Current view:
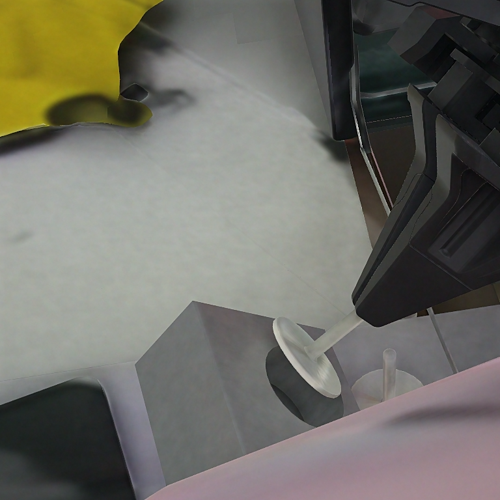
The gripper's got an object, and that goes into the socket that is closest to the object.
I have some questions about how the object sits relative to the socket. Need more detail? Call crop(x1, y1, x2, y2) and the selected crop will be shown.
crop(170, 270, 400, 500)
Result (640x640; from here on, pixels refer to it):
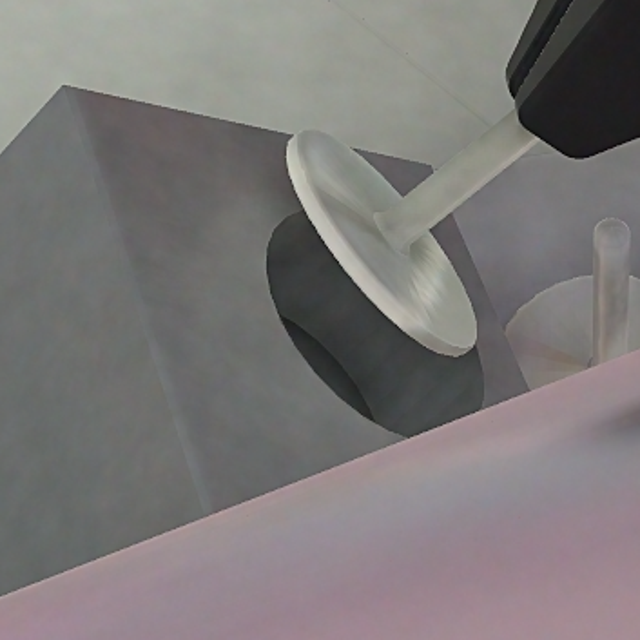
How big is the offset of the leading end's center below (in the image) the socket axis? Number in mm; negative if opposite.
-7.2
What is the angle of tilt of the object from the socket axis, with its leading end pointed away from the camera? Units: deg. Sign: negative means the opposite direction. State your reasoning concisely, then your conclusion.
If it were straight, the object would be seen about 58° from end-on
It's seen about 74° from end-on
Its tail end leans 74 - 58 = 16° farther from the camera, so its leading end points closer to the camera
Answer: -16
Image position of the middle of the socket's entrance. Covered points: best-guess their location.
[377, 321]
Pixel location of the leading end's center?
[375, 245]
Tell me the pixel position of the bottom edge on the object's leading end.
[462, 354]
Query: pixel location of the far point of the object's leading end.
[401, 220]
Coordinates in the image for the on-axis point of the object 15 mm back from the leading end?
[464, 174]
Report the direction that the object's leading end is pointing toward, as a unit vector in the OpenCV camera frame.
[-0.73, 0.63, 0.25]
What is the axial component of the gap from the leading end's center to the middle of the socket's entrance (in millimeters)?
7.3
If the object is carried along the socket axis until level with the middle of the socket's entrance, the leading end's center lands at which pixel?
[340, 278]
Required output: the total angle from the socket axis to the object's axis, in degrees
17
